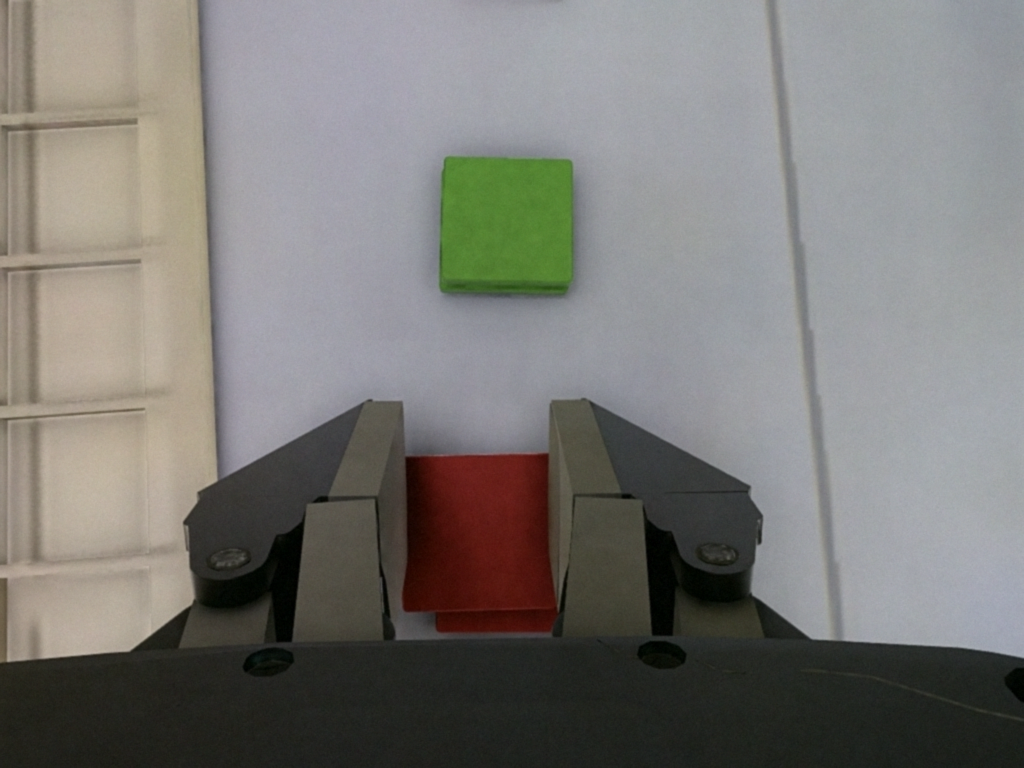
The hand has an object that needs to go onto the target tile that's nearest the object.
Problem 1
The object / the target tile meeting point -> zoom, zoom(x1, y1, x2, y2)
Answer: zoom(310, 360, 680, 730)
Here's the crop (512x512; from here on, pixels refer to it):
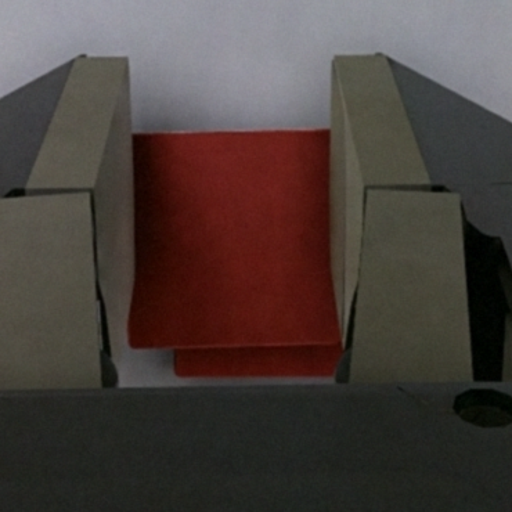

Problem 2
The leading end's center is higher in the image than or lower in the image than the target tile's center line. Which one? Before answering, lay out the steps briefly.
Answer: Leading end at [233, 236], target tile at [269, 279]
Gap along the axis ≈ 17.7 mm
Pushed straight on, it lands at [233, 237]
Its miss has a component of 42.0 px up in the image
Scale that way ≈ 7.47 px/mm
Offset = 42.0 / 7.47 = 5.6 mm
Answer: higher

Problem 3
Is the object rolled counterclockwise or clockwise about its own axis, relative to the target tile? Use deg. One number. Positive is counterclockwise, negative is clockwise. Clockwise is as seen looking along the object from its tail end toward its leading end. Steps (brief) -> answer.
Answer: Across its leading end, its midline runs from [128, 238] to [338, 233]
Matched to the target tile, that would run from [128, 235] to [338, 236]
So it's rolled about 2° counterclockwise
Answer: 2

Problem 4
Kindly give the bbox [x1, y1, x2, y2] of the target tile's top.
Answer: [172, 183, 366, 378]

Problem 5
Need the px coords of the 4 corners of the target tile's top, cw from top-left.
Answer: [175, 183], [364, 183], [366, 378], [172, 378]

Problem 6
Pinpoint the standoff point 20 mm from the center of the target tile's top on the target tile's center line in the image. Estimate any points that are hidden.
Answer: [275, 283]

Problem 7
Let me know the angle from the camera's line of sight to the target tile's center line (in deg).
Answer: 2°

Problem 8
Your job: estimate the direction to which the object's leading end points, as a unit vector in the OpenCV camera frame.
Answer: [-0.03, 0.05, 1.00]
